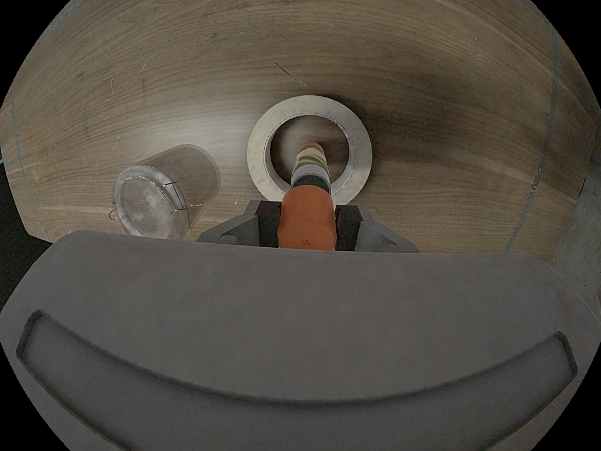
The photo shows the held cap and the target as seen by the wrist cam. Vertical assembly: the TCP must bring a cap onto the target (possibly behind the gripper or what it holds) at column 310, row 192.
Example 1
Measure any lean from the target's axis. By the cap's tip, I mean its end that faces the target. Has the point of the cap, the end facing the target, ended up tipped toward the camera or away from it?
Toward the camera
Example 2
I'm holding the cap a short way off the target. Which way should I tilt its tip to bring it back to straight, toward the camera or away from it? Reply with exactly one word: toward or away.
away
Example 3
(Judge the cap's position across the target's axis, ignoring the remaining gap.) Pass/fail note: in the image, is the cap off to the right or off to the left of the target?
Off to the left
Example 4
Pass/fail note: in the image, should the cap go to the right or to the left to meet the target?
To the right
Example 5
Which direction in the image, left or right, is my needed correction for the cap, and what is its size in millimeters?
Right, 1.5 mm
